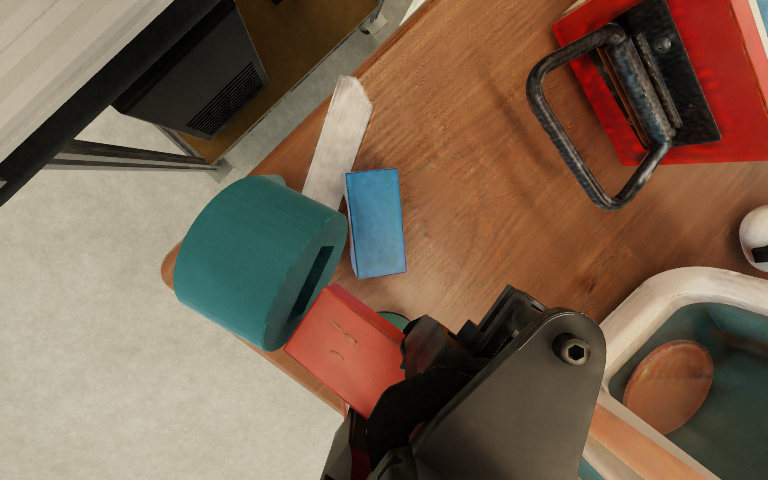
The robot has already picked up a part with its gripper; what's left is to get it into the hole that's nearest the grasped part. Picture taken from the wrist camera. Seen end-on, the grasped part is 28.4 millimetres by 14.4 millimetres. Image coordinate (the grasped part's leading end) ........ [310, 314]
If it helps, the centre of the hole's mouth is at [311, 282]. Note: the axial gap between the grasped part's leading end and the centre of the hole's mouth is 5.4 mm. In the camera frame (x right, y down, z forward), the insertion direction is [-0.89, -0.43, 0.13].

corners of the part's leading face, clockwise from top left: [323, 285], [337, 282], [299, 340], [280, 350]
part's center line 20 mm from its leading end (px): [352, 347]
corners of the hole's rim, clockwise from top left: [321, 246], [334, 245], [303, 313], [285, 323]
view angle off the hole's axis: 75.0 deg
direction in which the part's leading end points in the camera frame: [-0.81, -0.55, 0.20]
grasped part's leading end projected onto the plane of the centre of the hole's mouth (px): [298, 308]
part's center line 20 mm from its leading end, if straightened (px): [357, 339]
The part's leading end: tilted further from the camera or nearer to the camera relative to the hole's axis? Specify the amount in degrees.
2.2 deg further
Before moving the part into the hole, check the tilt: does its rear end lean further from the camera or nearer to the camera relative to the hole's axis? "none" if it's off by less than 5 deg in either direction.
none
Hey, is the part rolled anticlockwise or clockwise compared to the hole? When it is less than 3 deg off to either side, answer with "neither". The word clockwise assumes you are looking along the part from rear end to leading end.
neither
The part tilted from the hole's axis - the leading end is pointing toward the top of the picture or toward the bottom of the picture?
up
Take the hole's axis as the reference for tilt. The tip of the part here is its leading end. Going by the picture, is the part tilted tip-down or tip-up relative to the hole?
tip-up
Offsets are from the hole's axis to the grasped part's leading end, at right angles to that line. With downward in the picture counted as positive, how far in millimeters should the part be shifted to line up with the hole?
-10.8 mm
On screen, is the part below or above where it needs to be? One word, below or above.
below
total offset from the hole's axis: 11.0 mm
